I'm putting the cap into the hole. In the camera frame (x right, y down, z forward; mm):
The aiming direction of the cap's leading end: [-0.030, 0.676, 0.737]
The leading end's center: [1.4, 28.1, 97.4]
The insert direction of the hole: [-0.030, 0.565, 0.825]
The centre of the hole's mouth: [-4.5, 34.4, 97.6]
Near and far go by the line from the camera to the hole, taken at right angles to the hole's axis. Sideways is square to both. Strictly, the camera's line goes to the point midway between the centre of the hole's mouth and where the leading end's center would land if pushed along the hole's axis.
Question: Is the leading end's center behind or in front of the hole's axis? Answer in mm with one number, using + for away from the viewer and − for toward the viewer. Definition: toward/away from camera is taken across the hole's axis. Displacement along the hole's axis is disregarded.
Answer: +5.3
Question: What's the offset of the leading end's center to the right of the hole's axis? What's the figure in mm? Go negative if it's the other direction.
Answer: +5.5
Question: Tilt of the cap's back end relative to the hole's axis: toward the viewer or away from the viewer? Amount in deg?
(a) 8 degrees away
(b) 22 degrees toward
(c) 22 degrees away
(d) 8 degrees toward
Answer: a
